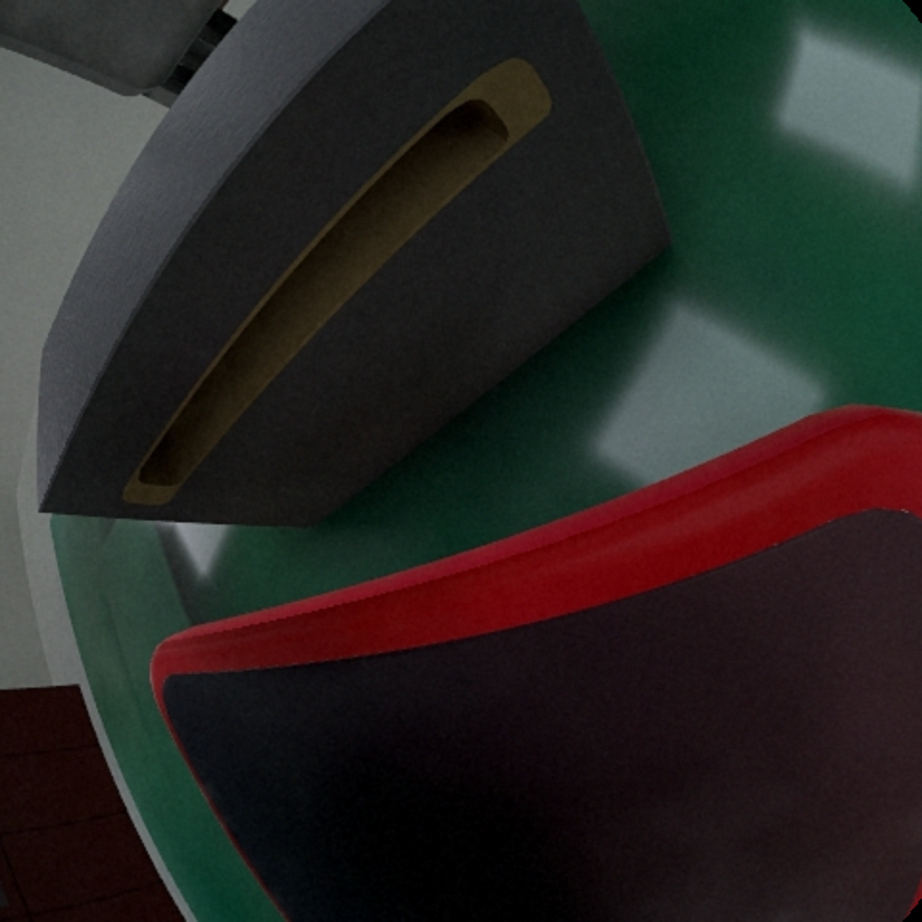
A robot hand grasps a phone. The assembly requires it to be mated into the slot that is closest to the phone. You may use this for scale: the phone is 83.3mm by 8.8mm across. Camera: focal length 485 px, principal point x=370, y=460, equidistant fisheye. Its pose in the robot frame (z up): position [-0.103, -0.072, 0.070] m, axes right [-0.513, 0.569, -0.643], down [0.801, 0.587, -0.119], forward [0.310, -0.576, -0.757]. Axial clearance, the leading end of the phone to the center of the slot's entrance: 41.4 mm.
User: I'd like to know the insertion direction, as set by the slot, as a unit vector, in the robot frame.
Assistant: [-0.34, -0.94, 0.00]
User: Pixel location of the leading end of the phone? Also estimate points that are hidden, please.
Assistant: x=370, y=584
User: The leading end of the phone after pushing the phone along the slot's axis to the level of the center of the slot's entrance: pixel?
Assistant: x=248, y=254
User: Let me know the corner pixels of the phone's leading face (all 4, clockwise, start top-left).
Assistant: x=140, y=644, x=190, y=624, x=858, y=383, x=914, y=380
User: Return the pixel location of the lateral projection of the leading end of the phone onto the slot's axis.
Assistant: x=383, y=610
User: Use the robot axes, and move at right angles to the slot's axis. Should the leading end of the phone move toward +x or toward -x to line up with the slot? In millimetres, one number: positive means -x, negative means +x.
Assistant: -8.5
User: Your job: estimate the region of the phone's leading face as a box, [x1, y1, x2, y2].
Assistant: [140, 380, 914, 644]
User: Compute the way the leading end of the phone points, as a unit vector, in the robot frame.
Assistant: [-0.51, -0.82, 0.26]
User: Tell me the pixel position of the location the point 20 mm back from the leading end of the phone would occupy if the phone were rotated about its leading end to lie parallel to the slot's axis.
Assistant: x=471, y=825
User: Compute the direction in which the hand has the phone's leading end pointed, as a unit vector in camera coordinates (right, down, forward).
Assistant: [-0.37, -0.92, 0.12]
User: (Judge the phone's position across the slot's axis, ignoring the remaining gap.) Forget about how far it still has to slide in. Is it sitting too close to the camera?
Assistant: Yes
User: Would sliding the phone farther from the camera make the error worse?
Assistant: No
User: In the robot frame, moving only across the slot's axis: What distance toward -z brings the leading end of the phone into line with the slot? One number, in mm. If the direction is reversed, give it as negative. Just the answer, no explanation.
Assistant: 11.7
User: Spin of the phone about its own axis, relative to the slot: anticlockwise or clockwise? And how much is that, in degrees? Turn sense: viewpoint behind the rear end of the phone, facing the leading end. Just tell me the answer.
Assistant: 2.0° anticlockwise
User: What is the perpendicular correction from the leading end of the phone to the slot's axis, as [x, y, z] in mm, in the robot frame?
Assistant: [8.5, -3.1, -11.7]
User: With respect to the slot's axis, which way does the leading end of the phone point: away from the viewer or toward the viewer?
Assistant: Toward
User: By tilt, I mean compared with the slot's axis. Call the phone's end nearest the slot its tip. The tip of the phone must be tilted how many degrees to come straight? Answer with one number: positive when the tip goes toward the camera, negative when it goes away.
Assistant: -19.2°
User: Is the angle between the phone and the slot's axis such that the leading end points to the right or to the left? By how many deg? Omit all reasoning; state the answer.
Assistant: 0.5° left
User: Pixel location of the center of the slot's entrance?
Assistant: x=277, y=331
